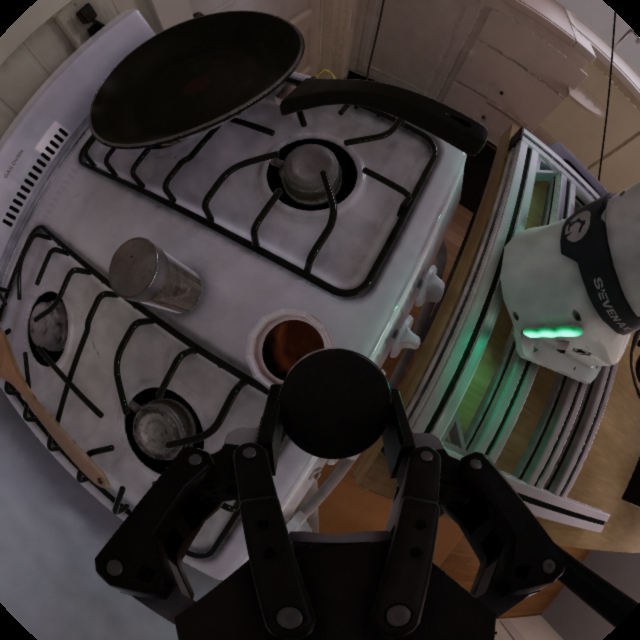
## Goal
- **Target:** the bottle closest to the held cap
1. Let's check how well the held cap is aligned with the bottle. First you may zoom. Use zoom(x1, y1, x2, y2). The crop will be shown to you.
zoom(120, 230, 400, 510)
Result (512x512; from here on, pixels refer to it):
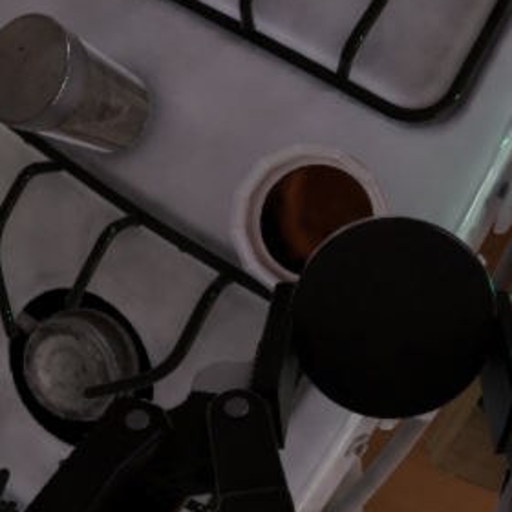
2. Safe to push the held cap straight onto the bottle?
No. Move the held cap 0.0221 m to the left and 0.0227 m toward the top of the picture. Then guide it straight on.
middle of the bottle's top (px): [307, 222]
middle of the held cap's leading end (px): [389, 308]
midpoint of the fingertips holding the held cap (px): [391, 310]
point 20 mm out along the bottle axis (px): [299, 223]
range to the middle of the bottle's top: 14.8 cm
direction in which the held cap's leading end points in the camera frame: [-0.04, 0.08, 1.00]
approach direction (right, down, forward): [-0.02, 0.10, 1.00]
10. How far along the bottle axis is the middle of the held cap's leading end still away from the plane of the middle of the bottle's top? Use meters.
Unclear from nearly end-on: about 0.0000 to 0.0080 m. A look from the side would help.
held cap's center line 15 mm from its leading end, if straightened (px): [393, 319]
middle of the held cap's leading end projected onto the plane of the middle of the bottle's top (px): [387, 305]
